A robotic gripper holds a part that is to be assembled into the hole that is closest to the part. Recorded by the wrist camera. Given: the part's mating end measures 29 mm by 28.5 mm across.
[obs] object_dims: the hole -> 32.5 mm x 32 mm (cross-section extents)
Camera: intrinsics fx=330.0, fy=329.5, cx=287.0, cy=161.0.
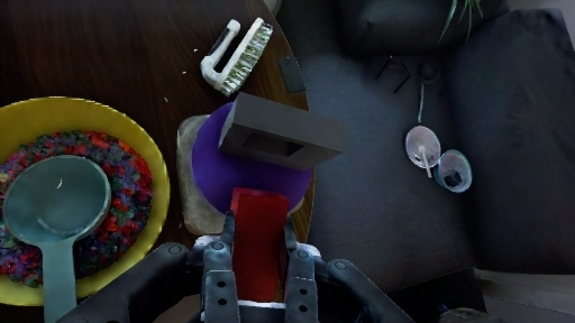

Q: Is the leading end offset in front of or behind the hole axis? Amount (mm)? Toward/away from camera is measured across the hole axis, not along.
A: Hard to tell from this view: somewhere between 4.0 mm in front and 6.0 mm behind. I'd look again from closer, or from another side.

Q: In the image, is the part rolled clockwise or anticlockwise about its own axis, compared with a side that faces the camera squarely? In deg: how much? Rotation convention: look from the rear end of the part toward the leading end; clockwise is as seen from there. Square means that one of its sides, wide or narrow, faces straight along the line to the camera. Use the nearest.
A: Clockwise, 12.5°

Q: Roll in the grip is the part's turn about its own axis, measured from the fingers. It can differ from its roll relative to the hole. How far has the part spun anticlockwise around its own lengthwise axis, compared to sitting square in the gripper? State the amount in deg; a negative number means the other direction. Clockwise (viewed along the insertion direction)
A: -8.6

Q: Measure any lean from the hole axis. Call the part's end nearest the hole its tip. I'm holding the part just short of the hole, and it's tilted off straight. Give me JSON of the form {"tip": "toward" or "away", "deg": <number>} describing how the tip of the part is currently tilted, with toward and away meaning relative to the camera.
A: {"tip": "toward", "deg": 16.2}

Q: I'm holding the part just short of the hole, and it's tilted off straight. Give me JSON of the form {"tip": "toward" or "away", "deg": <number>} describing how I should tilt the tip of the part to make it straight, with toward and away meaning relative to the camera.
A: {"tip": "away", "deg": 16.2}
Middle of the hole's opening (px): (271, 145)
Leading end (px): (260, 192)
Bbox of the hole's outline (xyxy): [241, 132, 304, 157]
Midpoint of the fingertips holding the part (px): (257, 225)
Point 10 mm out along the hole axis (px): (268, 161)
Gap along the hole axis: 30.4 mm
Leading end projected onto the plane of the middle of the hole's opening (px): (268, 145)
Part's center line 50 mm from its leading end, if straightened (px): (244, 280)
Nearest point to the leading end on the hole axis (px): (263, 193)
